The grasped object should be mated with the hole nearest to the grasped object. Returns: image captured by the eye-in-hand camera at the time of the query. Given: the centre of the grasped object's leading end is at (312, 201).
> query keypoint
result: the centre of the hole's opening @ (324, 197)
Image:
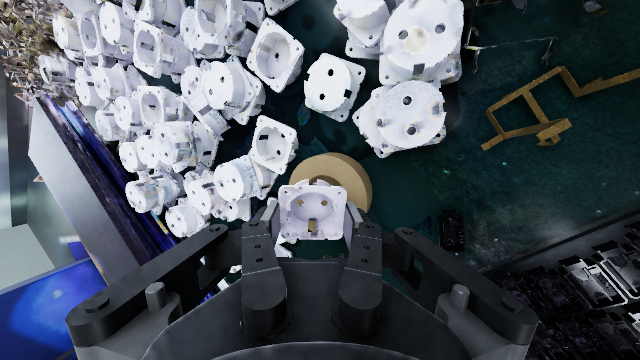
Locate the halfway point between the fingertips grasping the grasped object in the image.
(312, 215)
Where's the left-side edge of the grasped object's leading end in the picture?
(286, 204)
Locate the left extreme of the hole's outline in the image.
(303, 194)
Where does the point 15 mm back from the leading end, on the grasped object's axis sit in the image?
(312, 212)
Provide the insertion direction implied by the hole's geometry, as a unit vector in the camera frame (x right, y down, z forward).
[0.41, -0.22, 0.89]
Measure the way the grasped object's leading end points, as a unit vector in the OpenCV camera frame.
[-0.03, -0.41, 0.91]
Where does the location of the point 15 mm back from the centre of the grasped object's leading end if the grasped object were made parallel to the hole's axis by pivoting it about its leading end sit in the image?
(303, 208)
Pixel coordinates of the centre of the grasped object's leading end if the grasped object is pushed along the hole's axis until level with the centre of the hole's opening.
(323, 193)
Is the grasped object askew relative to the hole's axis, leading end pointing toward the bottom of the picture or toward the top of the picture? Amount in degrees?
up, 10 degrees
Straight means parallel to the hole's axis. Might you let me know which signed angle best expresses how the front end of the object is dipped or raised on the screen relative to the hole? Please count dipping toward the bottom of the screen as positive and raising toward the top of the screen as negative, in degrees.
-10°
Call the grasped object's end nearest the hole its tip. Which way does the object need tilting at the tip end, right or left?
Right
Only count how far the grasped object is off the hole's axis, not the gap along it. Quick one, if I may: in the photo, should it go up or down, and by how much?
Down, 4.0 mm
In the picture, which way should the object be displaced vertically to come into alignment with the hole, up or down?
Down
